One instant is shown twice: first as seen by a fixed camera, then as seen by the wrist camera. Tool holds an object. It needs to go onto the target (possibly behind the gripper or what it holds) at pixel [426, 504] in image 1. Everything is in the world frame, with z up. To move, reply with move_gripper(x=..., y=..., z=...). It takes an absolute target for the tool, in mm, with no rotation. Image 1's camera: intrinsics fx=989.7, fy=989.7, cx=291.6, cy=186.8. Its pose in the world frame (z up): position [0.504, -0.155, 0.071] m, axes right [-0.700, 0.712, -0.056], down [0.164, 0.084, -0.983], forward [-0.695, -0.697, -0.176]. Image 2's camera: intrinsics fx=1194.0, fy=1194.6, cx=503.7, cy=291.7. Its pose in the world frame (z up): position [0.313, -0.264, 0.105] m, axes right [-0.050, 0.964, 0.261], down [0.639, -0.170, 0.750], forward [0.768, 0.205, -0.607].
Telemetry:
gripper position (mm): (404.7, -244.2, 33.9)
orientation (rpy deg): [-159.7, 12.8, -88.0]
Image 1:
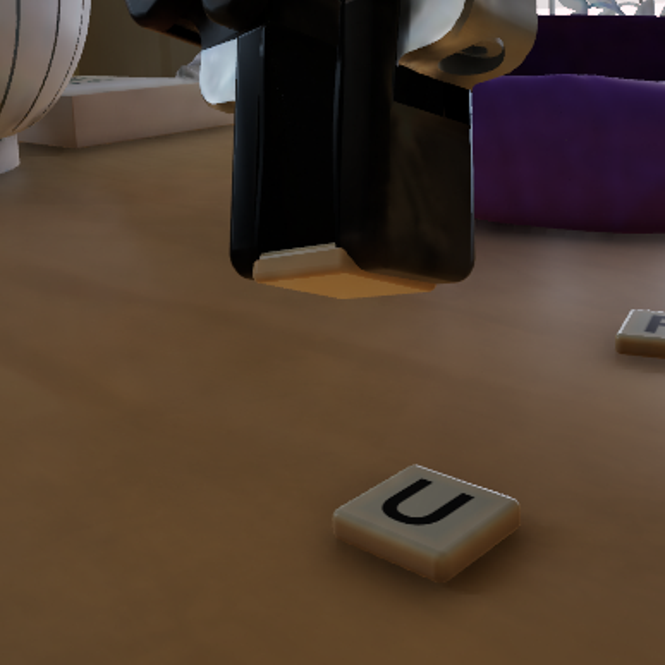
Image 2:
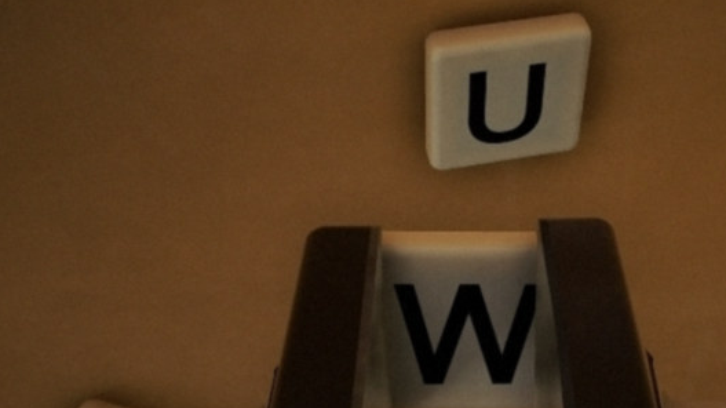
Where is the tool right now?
(404.7, -244.2, 33.9)
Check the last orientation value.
[-159.7, 12.8, -88.0]
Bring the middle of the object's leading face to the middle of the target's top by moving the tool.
move_gripper(x=404.2, y=-231.6, z=5.5)
